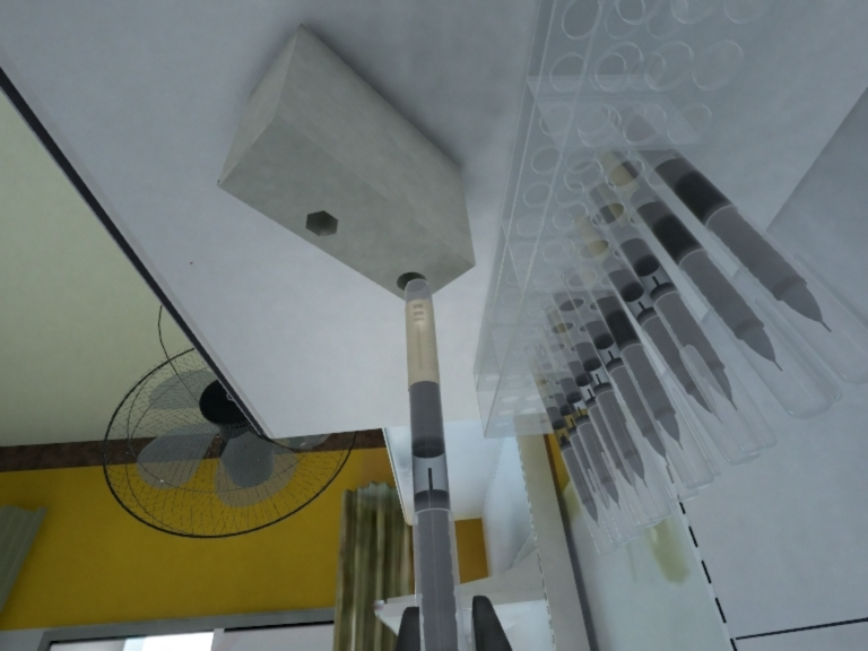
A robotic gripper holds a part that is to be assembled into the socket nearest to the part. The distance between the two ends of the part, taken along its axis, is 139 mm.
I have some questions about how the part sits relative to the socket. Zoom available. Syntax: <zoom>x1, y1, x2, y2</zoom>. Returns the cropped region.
<zoom>340, 190, 540, 390</zoom>
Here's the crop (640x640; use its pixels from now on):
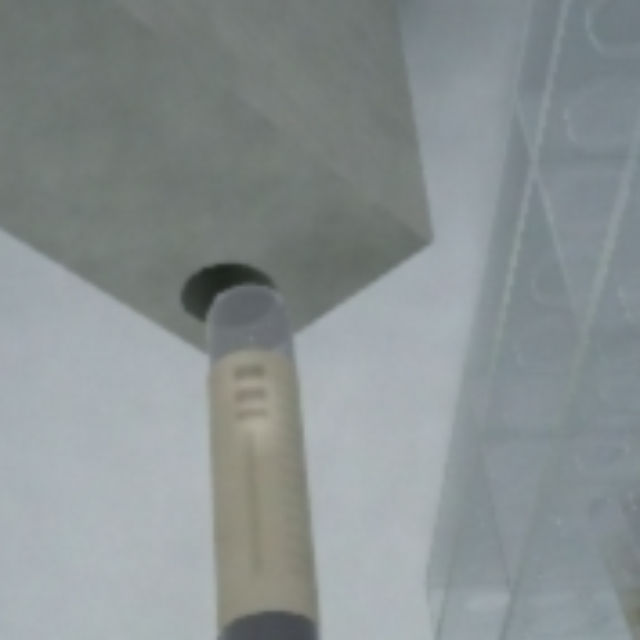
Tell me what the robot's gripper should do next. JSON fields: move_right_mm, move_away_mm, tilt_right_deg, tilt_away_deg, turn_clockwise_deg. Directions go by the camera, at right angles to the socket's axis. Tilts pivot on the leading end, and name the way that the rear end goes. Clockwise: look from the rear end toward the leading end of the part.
{"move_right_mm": -2.2, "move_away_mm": 8.2, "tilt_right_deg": -1, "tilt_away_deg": 0, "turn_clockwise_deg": 0}
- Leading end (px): (248, 305)
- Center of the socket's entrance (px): (229, 296)
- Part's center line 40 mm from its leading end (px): (268, 605)
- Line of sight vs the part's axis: 48 degrees
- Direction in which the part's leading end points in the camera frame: [-0.07, -0.79, 0.60]
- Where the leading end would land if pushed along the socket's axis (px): (245, 248)
